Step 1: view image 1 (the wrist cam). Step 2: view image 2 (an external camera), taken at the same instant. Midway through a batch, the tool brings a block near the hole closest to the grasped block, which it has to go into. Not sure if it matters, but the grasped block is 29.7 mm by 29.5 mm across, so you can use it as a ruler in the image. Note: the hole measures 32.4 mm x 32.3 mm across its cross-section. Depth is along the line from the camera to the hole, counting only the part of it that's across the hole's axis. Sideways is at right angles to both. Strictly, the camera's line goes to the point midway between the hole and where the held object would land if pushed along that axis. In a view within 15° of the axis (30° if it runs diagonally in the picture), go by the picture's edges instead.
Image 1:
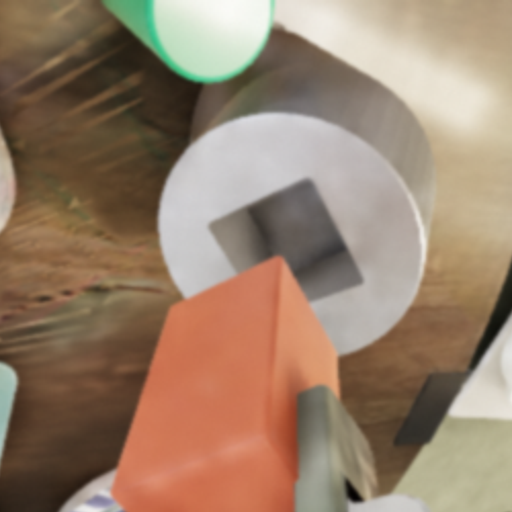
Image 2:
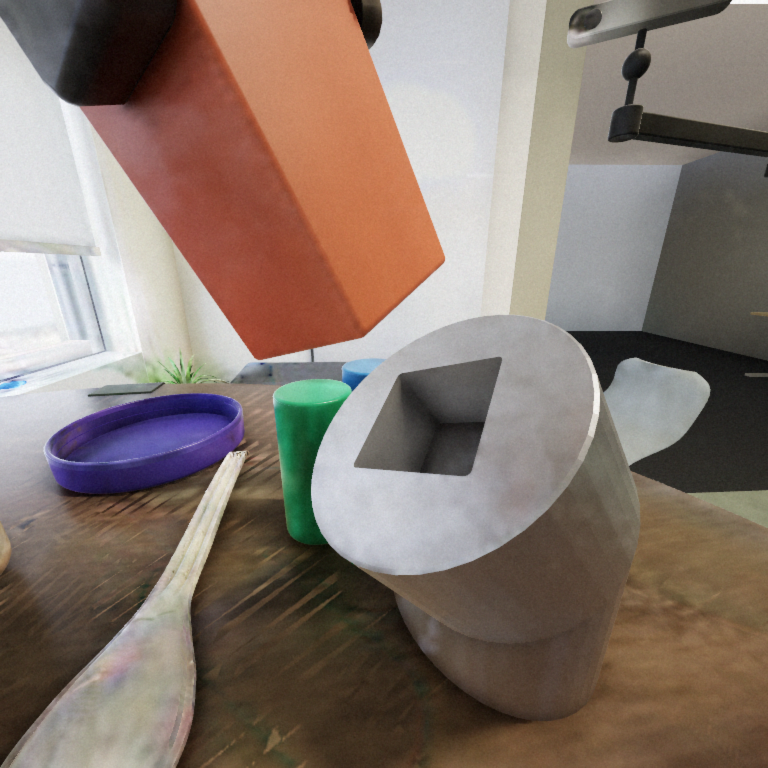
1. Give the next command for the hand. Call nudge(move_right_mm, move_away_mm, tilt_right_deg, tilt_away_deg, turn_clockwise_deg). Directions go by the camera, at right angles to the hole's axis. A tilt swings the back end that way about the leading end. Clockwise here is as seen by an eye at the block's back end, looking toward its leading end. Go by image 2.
nudge(-0.7, 2.3, -10, -6, -1)

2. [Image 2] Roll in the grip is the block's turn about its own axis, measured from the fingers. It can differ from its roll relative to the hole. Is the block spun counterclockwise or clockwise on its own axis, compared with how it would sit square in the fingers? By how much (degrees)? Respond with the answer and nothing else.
0 degrees
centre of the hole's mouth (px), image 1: [285, 253]
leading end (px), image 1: [254, 329]
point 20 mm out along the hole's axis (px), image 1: [266, 293]
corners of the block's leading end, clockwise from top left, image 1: [168, 305], [281, 251], [338, 353], [232, 395]
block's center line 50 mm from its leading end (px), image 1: [234, 483]
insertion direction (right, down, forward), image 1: [0.26, -0.65, 0.72]
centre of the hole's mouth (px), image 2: [425, 412]
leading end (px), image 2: [351, 312]
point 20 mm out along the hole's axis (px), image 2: [379, 354]
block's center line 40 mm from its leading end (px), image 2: [218, 60]
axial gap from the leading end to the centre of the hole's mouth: 32 mm
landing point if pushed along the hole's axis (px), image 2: [432, 415]
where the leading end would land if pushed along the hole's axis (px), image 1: [286, 261]

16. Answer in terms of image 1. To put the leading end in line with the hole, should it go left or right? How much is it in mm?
left, 1 mm

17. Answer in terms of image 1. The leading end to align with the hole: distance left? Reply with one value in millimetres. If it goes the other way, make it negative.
1
